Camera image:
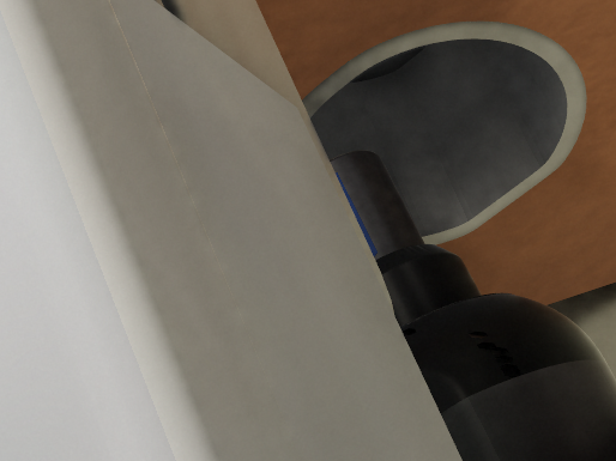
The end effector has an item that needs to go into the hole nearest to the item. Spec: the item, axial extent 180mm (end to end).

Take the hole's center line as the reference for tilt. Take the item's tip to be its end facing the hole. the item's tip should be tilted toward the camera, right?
no
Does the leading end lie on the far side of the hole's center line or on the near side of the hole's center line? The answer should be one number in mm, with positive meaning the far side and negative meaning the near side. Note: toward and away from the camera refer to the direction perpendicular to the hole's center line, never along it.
-5.7
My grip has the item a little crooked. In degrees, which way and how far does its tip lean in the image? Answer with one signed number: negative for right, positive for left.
3.6°
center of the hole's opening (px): (433, 147)
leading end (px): (340, 173)
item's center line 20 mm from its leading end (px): (411, 315)
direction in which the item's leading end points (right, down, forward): [-0.45, -0.85, 0.26]
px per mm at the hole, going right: 7.9
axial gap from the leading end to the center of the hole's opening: 2.5 mm
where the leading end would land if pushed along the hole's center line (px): (334, 158)
